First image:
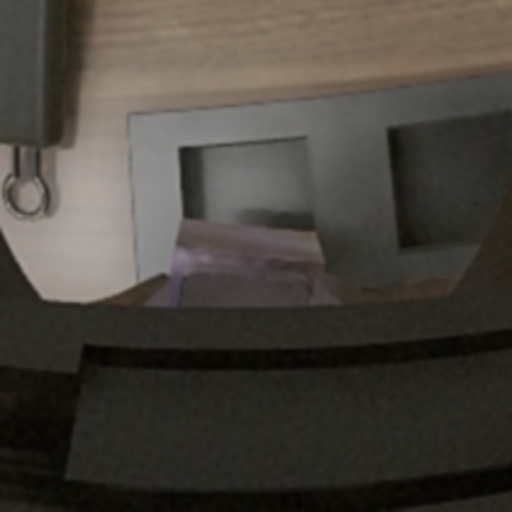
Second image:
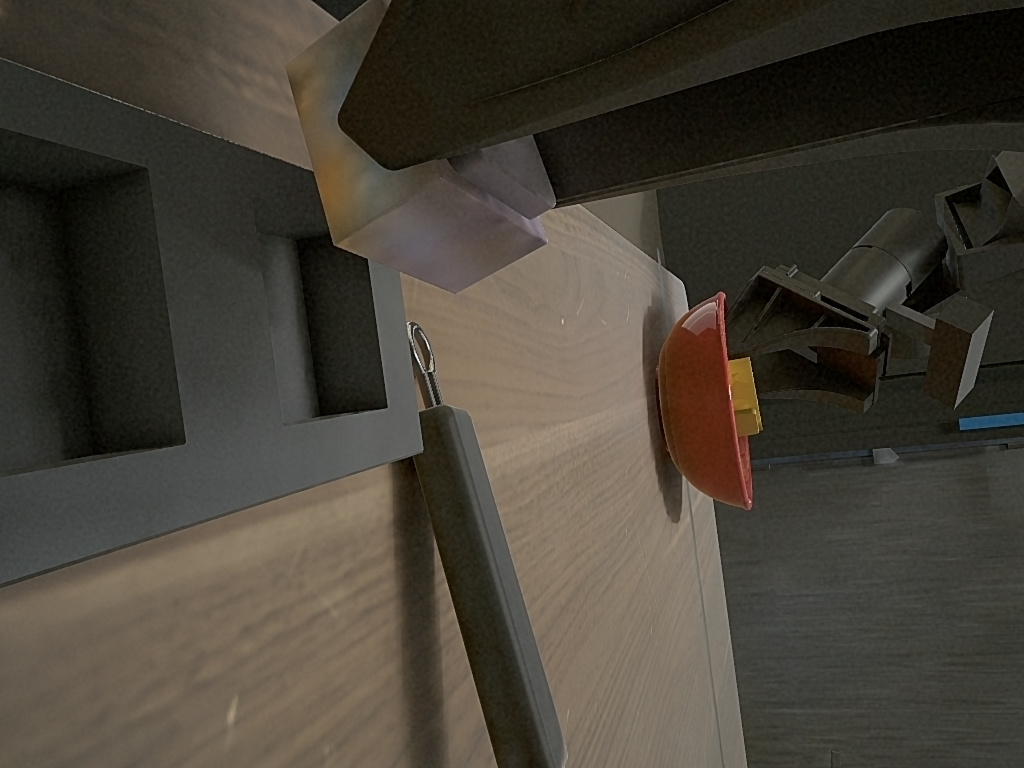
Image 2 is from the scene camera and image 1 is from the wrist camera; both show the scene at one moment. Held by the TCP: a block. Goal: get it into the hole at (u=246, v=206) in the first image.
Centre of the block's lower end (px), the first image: (239, 285)
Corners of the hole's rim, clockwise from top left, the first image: (178, 146), (306, 135), (318, 264), (186, 273)
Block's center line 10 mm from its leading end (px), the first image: (240, 303)
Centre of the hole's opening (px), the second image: (328, 315)
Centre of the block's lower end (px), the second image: (375, 187)
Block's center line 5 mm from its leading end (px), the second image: (399, 172)
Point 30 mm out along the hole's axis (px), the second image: (499, 285)
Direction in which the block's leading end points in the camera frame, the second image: [-0.83, 0.40, 0.40]
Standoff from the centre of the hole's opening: 11 mm
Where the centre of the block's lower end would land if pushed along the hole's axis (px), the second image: (318, 200)
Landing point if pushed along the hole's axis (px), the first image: (245, 279)

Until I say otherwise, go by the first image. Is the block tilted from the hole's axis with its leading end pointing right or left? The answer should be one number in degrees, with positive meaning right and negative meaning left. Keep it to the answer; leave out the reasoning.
-7

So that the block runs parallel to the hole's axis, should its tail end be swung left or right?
Left

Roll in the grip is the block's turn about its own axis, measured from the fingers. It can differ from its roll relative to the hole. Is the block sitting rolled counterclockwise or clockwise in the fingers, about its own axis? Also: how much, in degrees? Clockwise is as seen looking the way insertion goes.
Clockwise, 7 deg

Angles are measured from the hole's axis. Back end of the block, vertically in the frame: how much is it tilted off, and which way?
16°, down

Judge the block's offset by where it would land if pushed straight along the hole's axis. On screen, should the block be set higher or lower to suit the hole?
higher

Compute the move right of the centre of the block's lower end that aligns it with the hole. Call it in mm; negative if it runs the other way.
0

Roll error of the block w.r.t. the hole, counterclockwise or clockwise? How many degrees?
Clockwise, 13 deg
